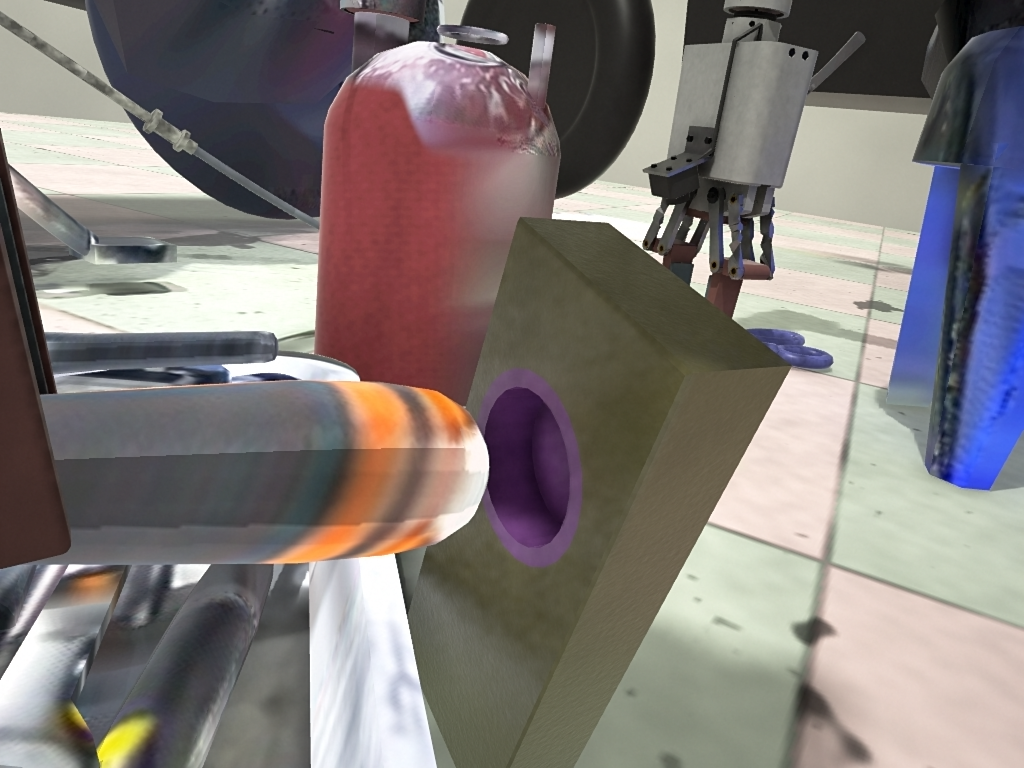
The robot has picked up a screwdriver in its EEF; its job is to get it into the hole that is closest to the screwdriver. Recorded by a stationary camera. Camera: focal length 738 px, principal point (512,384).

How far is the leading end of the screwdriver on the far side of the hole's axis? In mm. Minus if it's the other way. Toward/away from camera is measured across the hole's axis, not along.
+2.7
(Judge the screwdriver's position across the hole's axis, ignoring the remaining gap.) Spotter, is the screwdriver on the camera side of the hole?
No
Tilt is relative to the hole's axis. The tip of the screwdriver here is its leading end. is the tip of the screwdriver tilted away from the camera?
yes
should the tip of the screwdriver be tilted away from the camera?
no
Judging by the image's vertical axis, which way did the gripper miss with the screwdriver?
Up
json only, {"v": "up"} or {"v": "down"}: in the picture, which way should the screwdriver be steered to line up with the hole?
{"v": "down"}
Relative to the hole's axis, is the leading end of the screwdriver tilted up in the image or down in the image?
Down
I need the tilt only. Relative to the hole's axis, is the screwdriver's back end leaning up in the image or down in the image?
Up
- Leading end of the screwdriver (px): (473,464)
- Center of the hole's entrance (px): (522,467)
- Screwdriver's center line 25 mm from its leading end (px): (335,469)
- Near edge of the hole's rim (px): (568,461)
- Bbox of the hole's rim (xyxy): [483, 386, 569, 547]
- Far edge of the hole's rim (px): (484,471)
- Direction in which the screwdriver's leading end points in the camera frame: [0.83, 0.03, 0.55]
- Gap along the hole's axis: 8.3 mm
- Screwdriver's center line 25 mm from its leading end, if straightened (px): (333,483)
